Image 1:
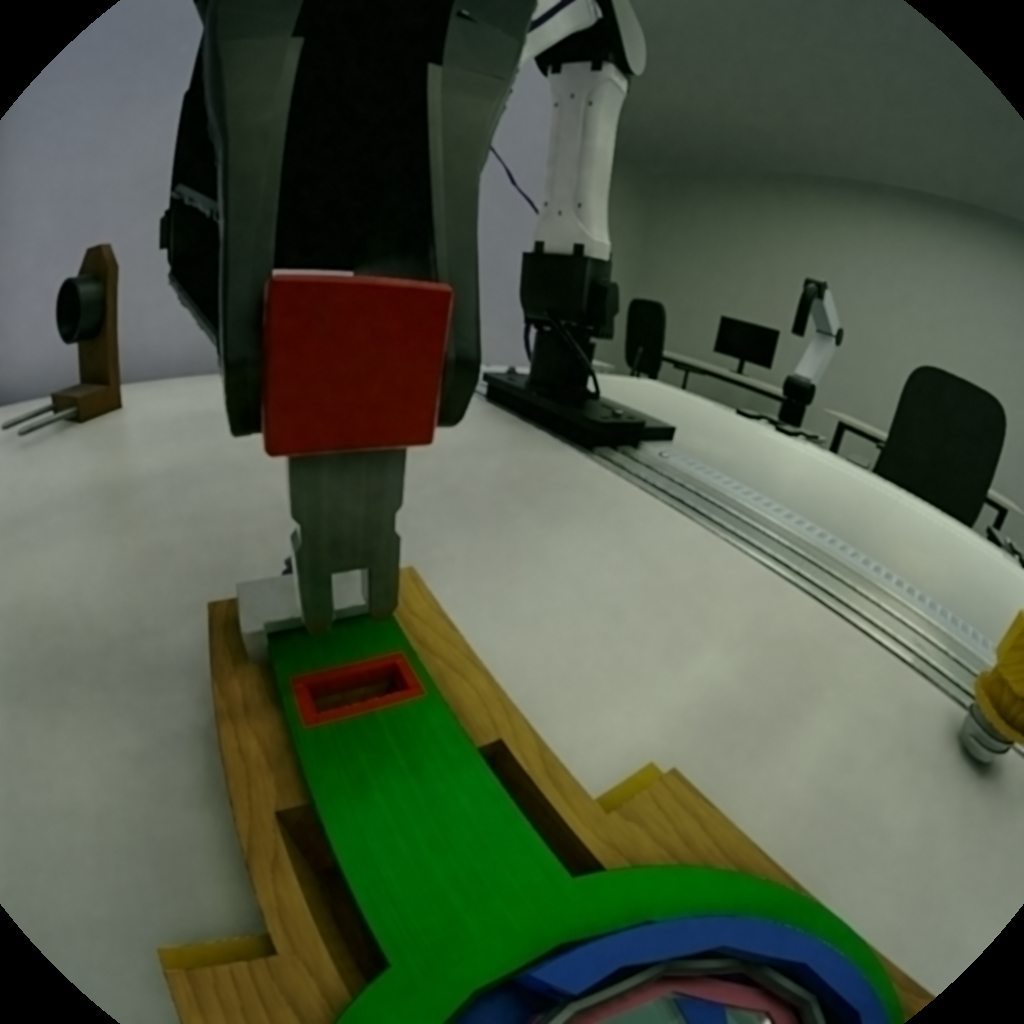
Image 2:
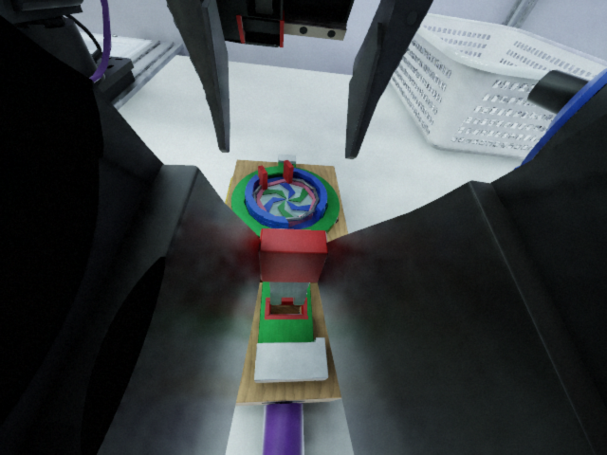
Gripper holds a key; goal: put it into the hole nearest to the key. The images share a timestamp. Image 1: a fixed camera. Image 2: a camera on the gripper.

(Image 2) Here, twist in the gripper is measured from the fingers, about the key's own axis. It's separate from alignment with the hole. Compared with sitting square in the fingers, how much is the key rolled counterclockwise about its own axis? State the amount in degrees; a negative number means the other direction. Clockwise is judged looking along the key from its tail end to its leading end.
1
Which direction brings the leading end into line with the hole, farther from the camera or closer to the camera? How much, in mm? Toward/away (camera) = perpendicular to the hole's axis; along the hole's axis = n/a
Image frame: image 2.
farther, 2.4 mm
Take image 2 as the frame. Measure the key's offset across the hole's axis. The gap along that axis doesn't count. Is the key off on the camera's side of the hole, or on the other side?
the camera's side
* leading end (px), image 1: (349, 623)
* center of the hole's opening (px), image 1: (356, 687)
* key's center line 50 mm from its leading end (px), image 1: (356, 295)
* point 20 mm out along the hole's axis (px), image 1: (348, 603)
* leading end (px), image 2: (286, 302)
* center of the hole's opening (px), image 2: (286, 308)
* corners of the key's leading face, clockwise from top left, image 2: (272, 299), (301, 299), (301, 306), (272, 306)
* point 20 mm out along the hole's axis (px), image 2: (288, 292)
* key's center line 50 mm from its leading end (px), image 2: (293, 243)
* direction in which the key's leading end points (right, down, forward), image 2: [-0.10, 0.64, 0.76]
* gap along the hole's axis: 13.6 mm
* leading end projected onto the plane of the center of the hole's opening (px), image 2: (285, 312)
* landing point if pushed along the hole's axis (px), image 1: (355, 677)
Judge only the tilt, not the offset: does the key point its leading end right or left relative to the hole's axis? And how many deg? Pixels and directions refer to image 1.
left, 1 degree
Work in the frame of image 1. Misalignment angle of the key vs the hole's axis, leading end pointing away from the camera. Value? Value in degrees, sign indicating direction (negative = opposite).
0
